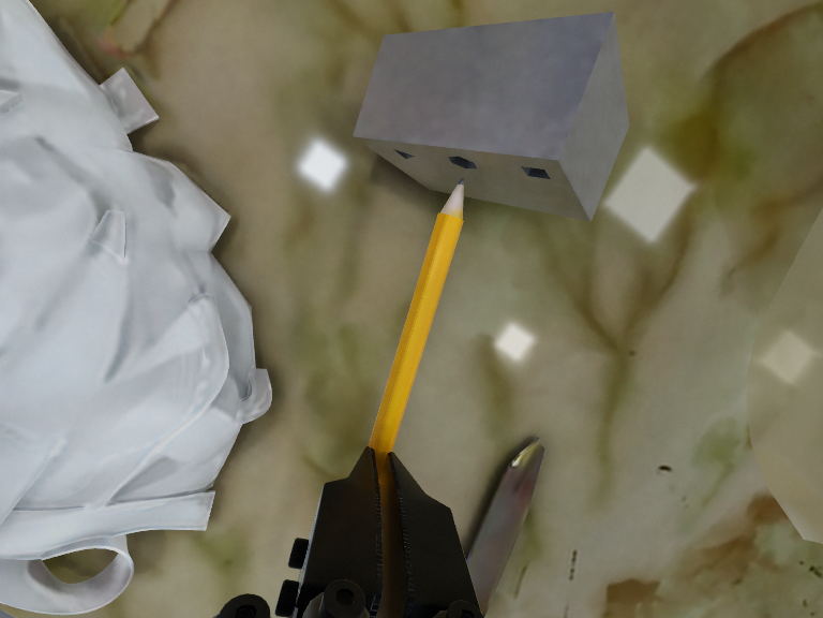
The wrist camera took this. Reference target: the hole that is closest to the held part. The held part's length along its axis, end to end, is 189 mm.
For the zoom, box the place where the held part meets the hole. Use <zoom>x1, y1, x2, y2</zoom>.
<zoom>400, 150, 550, 300</zoom>
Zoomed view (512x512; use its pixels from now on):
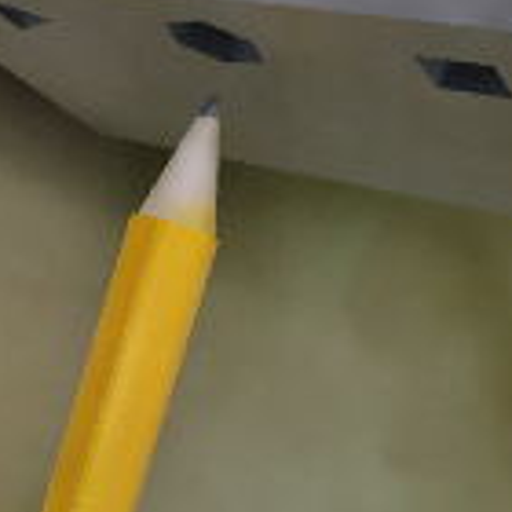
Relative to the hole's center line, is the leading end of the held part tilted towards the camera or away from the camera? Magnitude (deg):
1° towards
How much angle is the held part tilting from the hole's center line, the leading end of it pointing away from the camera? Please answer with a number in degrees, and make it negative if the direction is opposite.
-1
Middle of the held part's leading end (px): [215, 96]
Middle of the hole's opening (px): [214, 42]
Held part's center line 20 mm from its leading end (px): [144, 327]
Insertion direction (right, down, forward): [0.33, -0.94, -0.12]
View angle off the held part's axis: 77°
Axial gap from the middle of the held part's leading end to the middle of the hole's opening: 4.3 mm
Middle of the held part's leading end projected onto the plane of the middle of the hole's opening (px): [233, 46]
